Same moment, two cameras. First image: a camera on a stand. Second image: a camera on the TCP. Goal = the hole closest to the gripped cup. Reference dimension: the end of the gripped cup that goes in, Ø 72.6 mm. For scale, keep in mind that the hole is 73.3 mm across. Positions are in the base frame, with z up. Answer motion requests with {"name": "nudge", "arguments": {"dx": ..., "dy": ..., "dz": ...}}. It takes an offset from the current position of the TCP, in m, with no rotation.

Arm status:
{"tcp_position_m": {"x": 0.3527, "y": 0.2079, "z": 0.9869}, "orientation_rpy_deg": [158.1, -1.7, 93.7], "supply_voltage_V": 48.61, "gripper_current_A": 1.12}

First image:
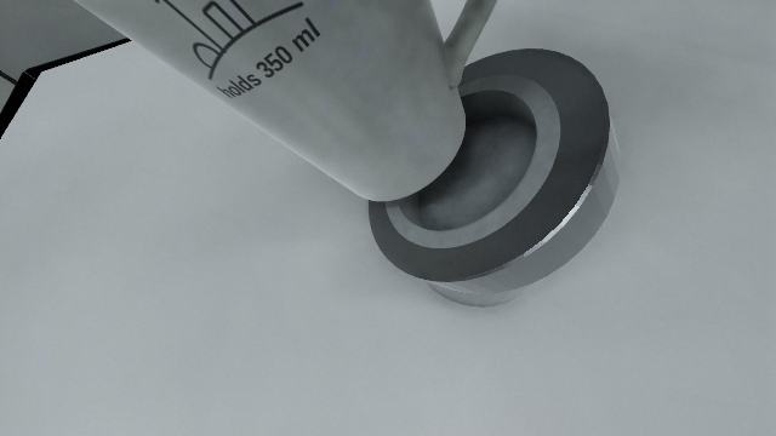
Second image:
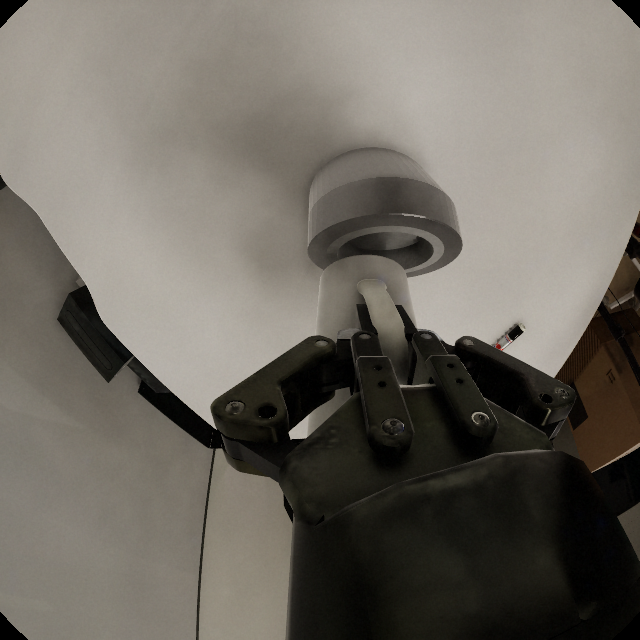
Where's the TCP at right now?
{"x": 0.3527, "y": 0.2079, "z": 0.9869}
